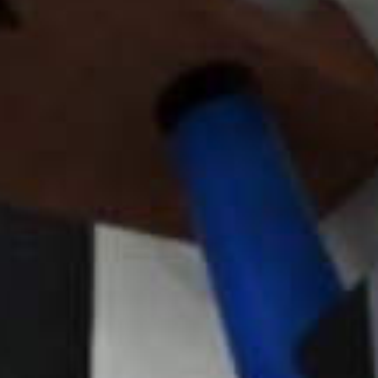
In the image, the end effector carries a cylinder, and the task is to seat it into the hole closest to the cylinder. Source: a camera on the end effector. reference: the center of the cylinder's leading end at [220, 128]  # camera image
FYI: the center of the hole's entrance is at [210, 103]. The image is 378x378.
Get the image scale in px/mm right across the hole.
7.1
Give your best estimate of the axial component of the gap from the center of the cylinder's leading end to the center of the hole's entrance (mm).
1.8 mm
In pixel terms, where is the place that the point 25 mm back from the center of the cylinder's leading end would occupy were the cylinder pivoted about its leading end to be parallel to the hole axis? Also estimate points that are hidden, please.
[283, 294]
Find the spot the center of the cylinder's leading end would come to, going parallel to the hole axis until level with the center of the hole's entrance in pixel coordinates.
[216, 118]
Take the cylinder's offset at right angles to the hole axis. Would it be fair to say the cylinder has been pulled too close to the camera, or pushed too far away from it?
pushed
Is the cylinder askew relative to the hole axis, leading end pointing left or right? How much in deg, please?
Right, 1 degree
